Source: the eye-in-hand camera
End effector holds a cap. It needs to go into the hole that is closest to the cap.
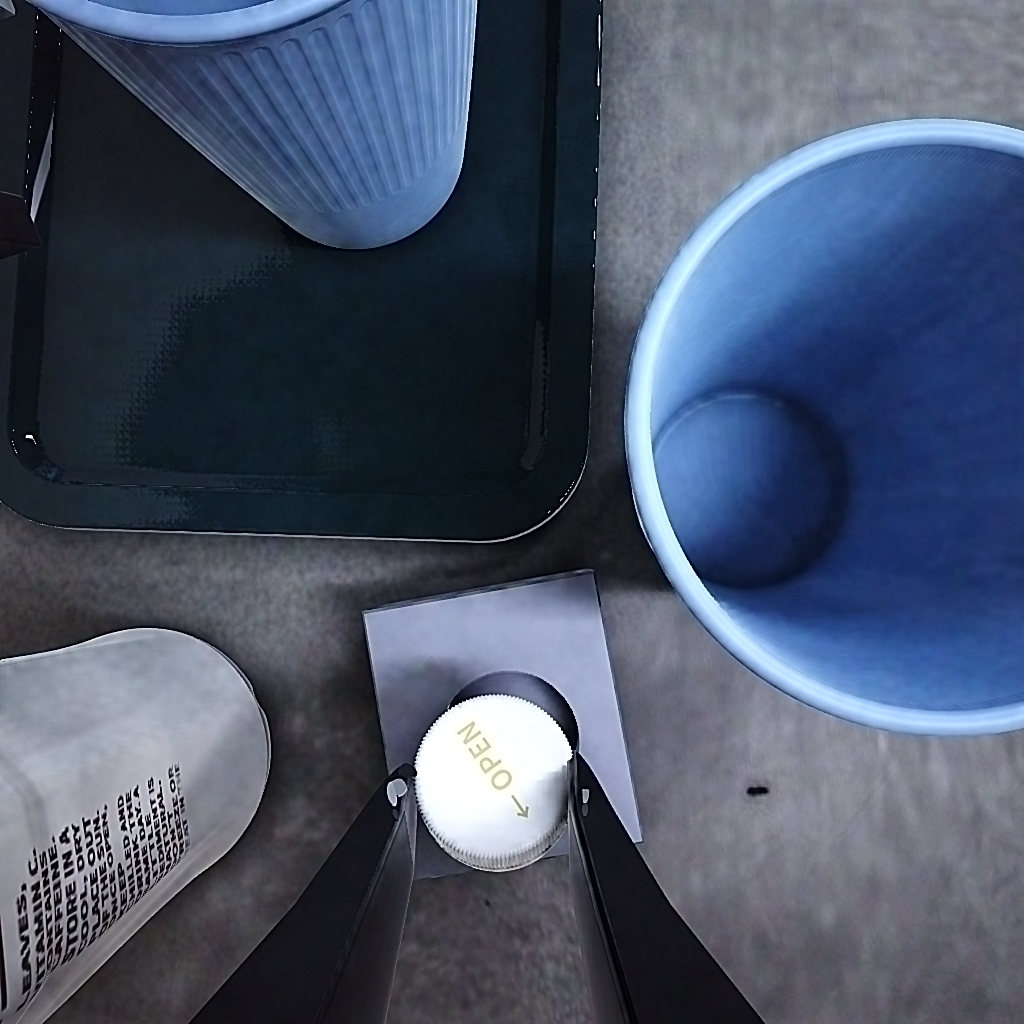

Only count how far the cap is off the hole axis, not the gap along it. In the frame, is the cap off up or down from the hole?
down
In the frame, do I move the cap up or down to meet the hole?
up
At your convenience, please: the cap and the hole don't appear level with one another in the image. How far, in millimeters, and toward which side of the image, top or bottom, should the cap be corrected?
Toward the top, 4.7 mm
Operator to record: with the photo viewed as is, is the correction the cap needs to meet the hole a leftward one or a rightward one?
Rightward
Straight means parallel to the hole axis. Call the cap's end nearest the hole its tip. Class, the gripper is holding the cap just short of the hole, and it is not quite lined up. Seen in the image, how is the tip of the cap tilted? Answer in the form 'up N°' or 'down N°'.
down 27.8°
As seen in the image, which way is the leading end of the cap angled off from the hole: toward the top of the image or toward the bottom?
bottom
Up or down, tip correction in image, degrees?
Up 27.8°
